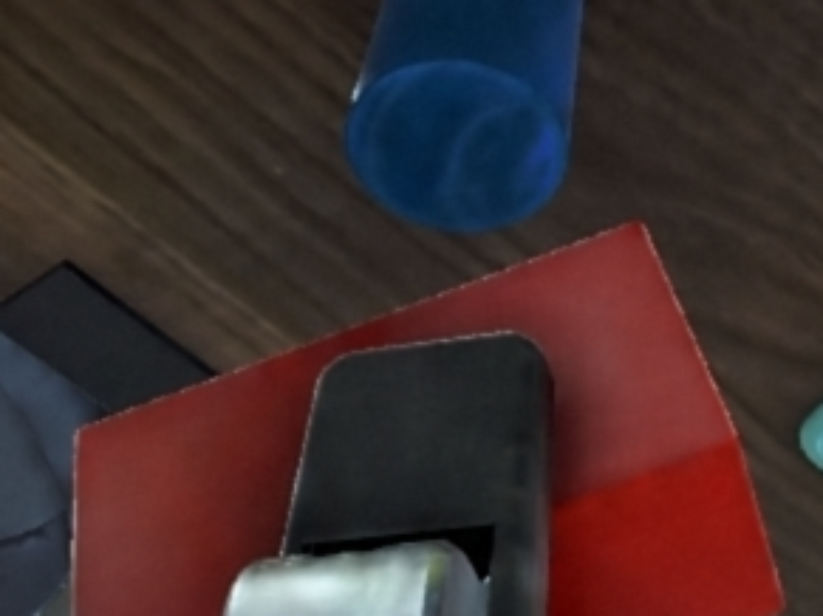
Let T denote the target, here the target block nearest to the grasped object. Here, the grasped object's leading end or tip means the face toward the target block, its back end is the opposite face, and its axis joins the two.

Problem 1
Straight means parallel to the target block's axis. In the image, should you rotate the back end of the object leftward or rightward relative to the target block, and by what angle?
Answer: Leftward, 17°
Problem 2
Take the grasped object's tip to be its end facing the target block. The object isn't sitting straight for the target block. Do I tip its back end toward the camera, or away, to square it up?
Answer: Away
